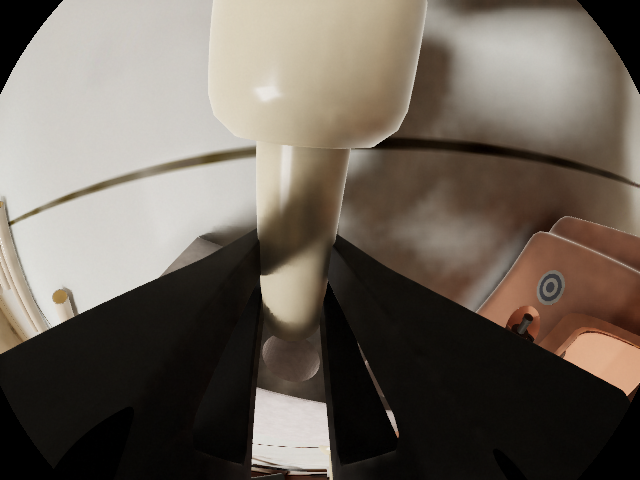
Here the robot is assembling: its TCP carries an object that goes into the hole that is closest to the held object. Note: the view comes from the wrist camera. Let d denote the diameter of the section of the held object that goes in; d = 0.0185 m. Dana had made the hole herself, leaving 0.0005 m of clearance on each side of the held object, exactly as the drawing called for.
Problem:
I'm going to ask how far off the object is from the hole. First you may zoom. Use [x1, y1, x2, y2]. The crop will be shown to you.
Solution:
[120, 70, 500, 450]
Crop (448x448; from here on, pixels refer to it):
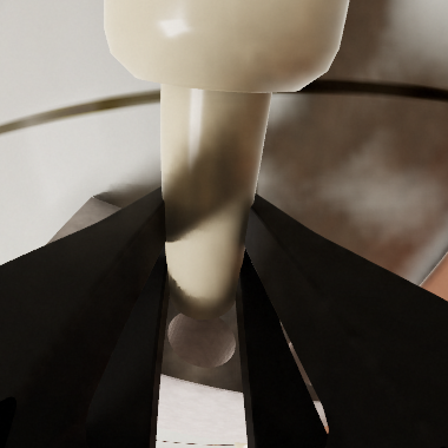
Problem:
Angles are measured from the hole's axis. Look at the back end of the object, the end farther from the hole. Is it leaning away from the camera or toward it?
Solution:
Toward it
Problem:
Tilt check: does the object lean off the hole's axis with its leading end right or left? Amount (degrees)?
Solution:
13° right
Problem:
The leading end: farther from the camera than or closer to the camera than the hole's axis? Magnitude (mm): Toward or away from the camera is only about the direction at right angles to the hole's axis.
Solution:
3.9 mm farther
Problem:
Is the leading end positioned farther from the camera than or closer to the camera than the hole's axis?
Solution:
Farther
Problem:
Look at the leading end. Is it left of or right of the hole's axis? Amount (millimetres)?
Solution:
4.8 mm left
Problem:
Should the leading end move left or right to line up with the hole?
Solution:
Right
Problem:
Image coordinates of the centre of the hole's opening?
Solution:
(202, 337)
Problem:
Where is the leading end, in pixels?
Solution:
(202, 295)
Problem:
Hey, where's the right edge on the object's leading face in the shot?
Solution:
(234, 305)
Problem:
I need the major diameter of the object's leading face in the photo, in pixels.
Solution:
65
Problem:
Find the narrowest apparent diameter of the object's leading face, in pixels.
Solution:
48
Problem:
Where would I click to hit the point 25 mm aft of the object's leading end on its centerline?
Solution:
(206, 216)
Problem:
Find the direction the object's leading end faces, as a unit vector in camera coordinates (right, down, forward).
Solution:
[-0.11, 0.87, 0.49]
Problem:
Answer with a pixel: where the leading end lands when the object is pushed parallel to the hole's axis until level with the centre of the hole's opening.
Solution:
(191, 320)
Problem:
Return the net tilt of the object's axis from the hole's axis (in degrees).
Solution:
14
